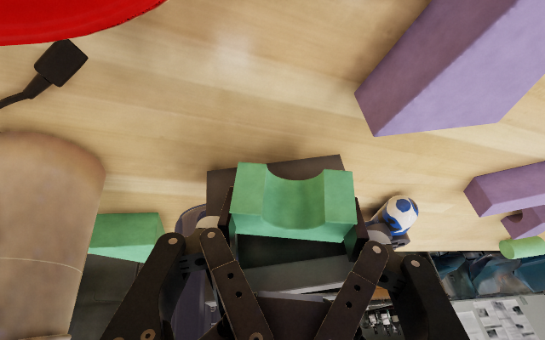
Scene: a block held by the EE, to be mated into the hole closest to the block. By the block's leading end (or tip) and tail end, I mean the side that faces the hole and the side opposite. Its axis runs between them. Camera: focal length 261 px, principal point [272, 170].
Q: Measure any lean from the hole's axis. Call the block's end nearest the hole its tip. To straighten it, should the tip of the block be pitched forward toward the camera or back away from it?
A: The tip should be pitched forward toward the camera.

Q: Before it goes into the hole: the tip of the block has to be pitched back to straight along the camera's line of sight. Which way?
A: Toward the lens

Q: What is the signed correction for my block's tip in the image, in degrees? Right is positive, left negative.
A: 4°

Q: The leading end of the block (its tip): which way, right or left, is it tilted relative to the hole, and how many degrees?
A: Left, 4°

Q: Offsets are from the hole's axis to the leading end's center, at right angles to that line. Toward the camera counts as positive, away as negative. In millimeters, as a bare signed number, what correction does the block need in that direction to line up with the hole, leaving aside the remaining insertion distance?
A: 12.0

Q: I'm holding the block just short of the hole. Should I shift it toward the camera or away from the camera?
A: I should shift it toward the camera.

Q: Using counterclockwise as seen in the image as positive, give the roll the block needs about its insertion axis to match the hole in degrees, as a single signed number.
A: 12

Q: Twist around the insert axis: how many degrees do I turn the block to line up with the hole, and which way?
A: 12°, counterclockwise
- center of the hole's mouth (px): [289, 232]
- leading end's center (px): [289, 213]
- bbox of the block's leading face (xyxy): [234, 187, 341, 243]
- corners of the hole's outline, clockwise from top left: [233, 213], [335, 199], [351, 253], [236, 270]
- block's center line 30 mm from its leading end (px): [293, 195]
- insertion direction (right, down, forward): [0.04, 0.56, 0.83]
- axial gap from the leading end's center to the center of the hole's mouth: 5.7 mm
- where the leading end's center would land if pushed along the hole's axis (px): [289, 217]
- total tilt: 4°
